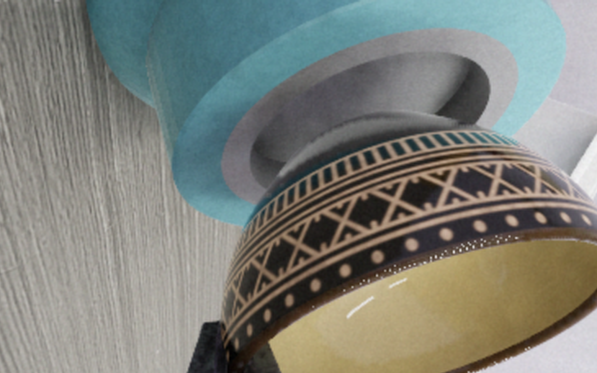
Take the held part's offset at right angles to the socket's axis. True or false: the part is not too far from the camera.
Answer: True

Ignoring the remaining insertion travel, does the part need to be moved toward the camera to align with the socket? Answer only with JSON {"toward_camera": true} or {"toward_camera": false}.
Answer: {"toward_camera": false}

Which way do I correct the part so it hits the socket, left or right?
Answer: right

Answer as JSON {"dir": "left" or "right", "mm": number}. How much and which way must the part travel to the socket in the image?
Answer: {"dir": "right", "mm": 6}

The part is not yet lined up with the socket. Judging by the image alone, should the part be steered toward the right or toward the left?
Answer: Toward the right

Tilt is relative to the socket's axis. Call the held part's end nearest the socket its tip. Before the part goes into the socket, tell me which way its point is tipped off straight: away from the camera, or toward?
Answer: Away
